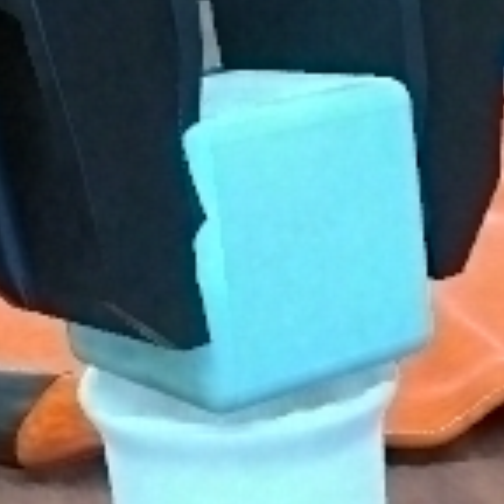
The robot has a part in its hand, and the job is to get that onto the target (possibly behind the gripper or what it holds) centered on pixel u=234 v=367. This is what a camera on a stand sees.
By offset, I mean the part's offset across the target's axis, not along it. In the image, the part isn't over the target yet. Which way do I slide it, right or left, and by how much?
Left, 1.2 mm
